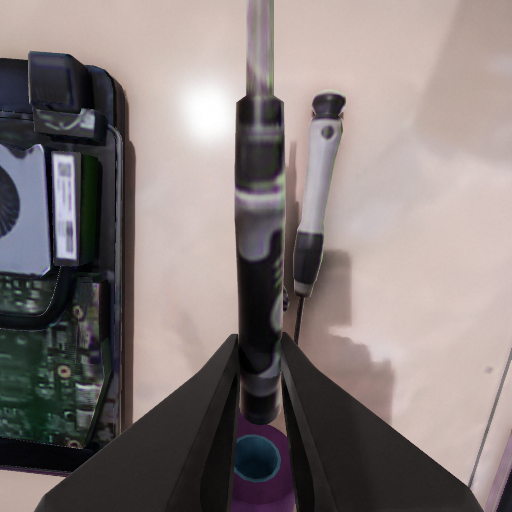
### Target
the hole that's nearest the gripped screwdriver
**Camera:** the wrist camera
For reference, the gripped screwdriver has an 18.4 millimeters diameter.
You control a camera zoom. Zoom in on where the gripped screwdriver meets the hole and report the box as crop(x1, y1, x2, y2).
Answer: crop(90, 230, 350, 490)
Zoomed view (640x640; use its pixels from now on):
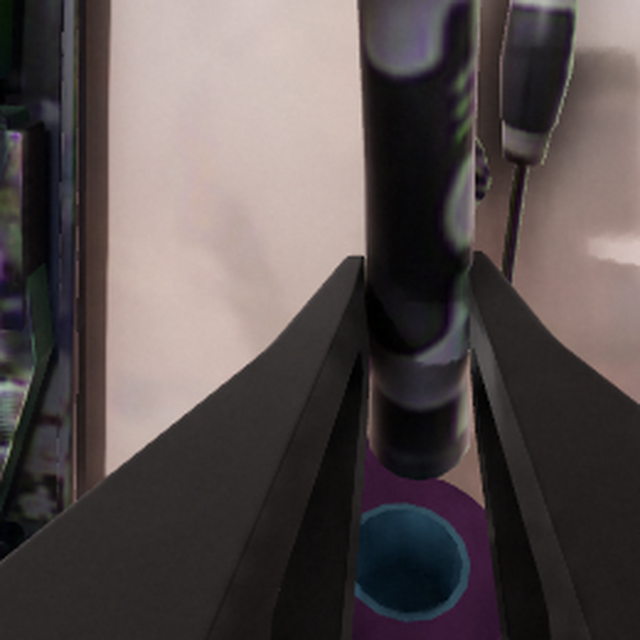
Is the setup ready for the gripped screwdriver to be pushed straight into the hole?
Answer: Not yet. Tilt the gripped screwdriver's tail end 5.1° to the right and 16.7° away from the viewer, pivoting on its leading end. Shift the gripped screwdriver 8.9 mm toward the viewer. Then slide it straight in.
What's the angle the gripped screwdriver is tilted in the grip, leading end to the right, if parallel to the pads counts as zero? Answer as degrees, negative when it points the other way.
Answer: -2.3
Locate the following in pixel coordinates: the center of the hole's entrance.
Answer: x=405, y=556
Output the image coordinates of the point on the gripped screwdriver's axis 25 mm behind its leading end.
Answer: x=419, y=335
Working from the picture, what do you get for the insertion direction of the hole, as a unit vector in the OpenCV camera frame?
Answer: [-0.11, 0.98, 0.19]
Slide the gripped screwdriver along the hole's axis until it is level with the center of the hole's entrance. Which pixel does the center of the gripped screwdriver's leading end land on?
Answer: x=408, y=513
